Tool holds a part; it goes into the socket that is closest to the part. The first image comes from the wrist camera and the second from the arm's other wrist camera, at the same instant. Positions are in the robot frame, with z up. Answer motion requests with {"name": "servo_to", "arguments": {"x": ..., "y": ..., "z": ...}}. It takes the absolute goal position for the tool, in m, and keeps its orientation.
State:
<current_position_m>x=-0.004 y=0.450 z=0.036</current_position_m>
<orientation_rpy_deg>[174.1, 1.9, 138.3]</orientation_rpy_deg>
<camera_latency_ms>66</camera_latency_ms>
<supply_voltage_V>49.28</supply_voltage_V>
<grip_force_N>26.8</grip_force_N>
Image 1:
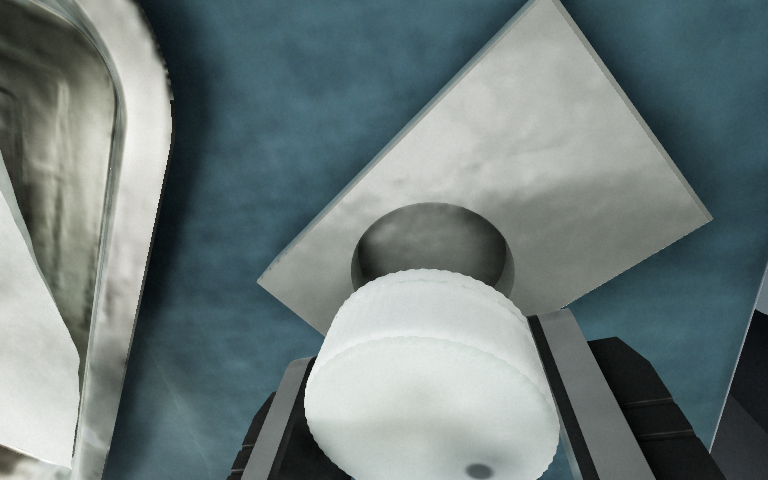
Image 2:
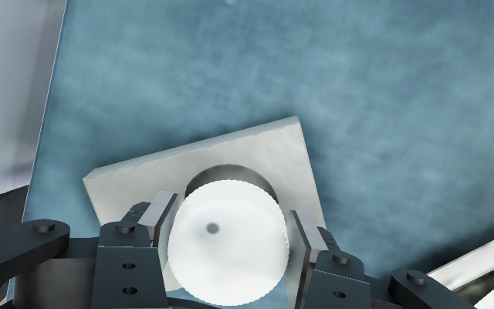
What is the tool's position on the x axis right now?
-0.004
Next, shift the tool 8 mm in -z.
{"name": "servo_to", "arguments": {"x": -0.004, "y": 0.450, "z": 0.028}}
